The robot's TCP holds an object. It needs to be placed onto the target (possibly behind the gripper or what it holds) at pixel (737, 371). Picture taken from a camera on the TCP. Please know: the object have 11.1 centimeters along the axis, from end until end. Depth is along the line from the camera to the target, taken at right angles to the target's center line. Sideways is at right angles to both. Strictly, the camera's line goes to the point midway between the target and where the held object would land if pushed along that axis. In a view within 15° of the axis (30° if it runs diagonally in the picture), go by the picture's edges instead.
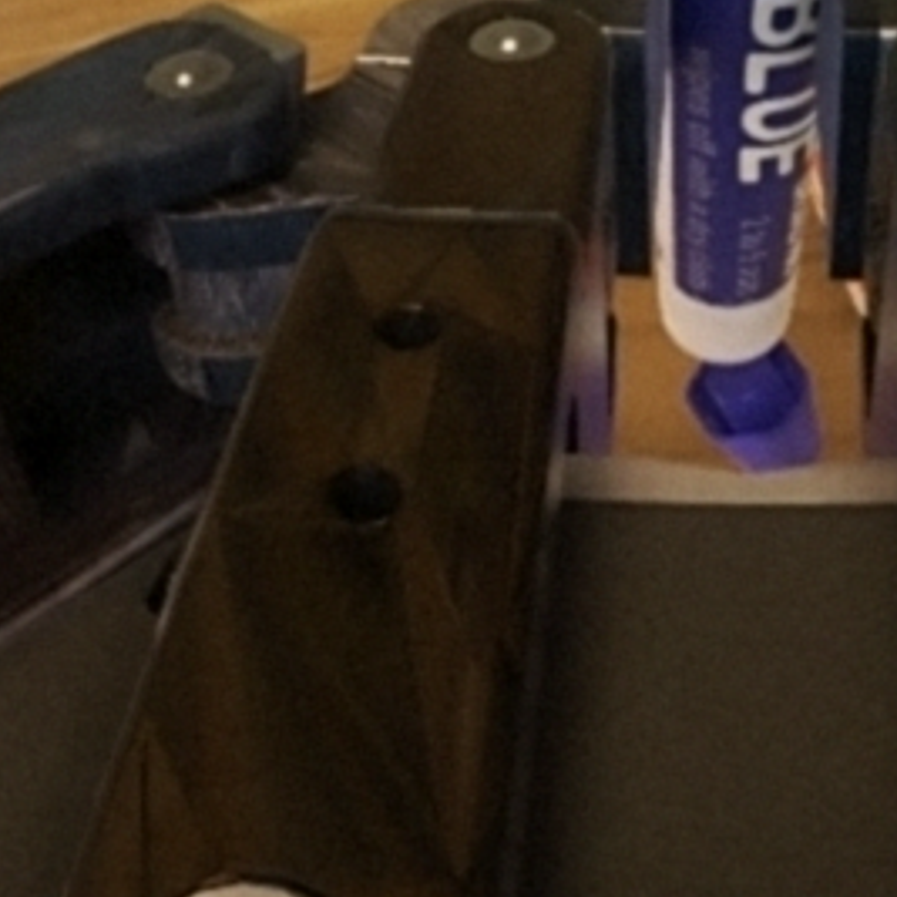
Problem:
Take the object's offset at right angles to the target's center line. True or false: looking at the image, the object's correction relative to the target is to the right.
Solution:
False
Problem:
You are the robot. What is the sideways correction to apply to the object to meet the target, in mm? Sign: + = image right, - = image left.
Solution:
-3.1 mm
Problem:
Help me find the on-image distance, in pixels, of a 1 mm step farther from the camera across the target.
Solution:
5.6
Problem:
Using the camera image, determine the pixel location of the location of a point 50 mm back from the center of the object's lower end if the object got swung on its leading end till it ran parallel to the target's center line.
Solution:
(605, 83)
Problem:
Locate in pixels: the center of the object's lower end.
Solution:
(725, 306)
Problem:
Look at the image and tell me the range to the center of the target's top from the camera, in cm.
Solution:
21.2 cm
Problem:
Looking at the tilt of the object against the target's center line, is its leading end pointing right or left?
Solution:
Left
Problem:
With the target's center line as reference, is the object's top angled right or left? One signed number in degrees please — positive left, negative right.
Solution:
-12.9
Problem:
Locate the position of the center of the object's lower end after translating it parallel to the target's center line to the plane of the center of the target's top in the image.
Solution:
(775, 397)
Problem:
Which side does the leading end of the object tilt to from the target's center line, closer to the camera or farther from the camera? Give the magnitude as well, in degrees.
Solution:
Farther, 9.4 deg
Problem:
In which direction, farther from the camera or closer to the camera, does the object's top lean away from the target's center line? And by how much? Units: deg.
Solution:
Closer, 9.4 deg
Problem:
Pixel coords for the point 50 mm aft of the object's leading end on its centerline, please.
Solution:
(736, 92)
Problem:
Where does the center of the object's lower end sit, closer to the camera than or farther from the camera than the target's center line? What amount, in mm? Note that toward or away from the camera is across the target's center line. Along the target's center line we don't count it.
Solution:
Closer, 7.1 mm
